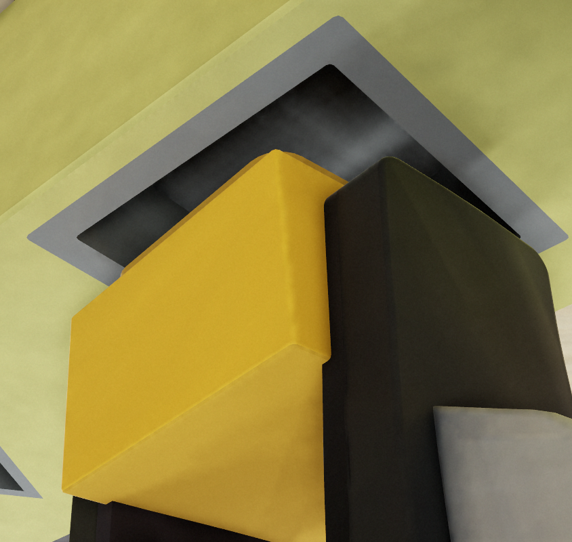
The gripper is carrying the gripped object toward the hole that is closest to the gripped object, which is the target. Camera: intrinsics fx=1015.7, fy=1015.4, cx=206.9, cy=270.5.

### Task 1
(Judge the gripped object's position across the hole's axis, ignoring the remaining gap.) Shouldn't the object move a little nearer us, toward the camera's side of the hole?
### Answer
Yes

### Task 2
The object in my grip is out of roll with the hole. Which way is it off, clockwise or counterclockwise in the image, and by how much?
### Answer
Counterclockwise, by 9°.

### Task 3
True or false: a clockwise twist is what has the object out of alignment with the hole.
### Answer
False

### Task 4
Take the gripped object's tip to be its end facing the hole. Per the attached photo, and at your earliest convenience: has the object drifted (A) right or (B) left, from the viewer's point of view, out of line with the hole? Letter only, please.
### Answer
B

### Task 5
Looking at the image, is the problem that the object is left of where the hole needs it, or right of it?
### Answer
It's left of it.

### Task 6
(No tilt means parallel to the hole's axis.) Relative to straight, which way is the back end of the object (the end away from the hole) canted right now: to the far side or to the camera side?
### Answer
Far side

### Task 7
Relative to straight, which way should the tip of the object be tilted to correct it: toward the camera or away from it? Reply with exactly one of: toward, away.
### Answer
away
